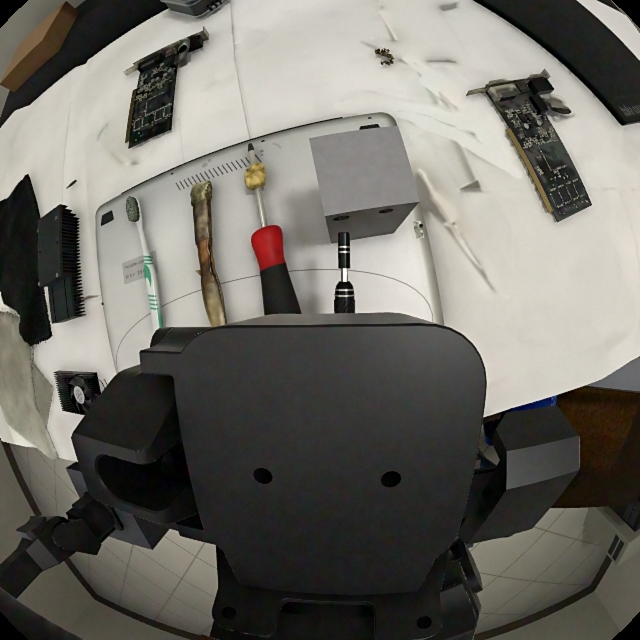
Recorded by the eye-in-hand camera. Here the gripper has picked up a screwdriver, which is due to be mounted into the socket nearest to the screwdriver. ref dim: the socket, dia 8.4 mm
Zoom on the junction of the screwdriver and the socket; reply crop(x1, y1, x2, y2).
crop(300, 190, 400, 290)
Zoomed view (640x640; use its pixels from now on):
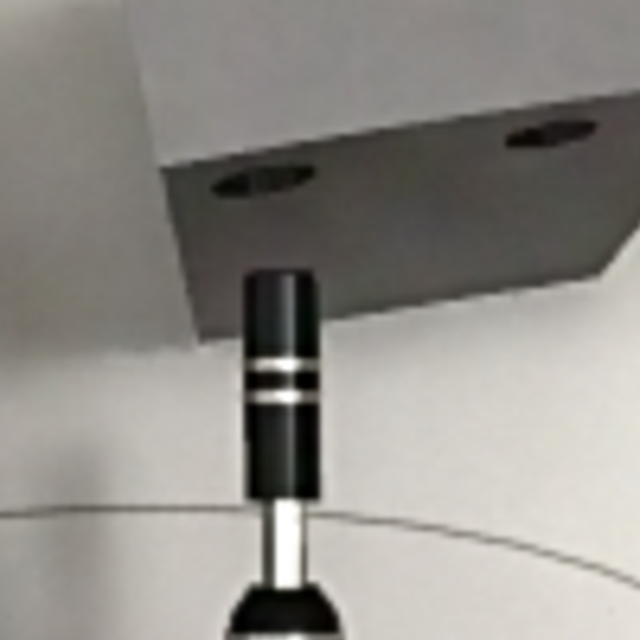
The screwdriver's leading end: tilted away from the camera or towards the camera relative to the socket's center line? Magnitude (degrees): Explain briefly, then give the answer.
If it were straight, the screwdriver would be seen about 78° from end-on
It's seen about 84° from end-on
Its rear end leans 84 - 78 = 6° away from the camera, so its leading end points towards the camera
Final answer: 6 deg towards
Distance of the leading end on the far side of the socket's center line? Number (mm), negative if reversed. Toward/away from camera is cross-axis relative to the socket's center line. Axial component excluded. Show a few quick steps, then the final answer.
Leading end at [280, 273], socket at [264, 180]
Gap along the axis ≈ 7.7 mm
Pushed straight in, it lands at [263, 187]
Its miss has a component of 5.9 px away from the camera
Scale that way ≈ 2.96 px/mm
Offset = 5.9 / 2.96 = 2.0 mm
Final answer: 2.0
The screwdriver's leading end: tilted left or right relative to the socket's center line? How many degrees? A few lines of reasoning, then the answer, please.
Leading end at [280, 273]
20 mm back along its center line: [283, 508]
If it were straight, that would be at [324, 503]
The difference has a component of 41.4 px left
At about 11.88 px/mm, that's 41.4 / 11.88 = 3.5 mm
Its rear end leans asin(3.5 / 20) = 10° that way, so its leading end points right
Final answer: 10 deg right
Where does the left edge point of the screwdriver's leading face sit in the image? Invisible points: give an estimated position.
[241, 273]
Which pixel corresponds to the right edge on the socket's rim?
[313, 171]
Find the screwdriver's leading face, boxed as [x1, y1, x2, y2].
[241, 269, 319, 277]
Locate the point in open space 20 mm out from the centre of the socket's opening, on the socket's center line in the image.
[309, 409]
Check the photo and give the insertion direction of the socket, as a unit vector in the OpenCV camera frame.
[-0.18, -0.98, -0.06]
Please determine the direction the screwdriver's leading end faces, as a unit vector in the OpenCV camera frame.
[-0.02, -0.98, -0.19]
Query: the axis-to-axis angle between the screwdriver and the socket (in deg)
12
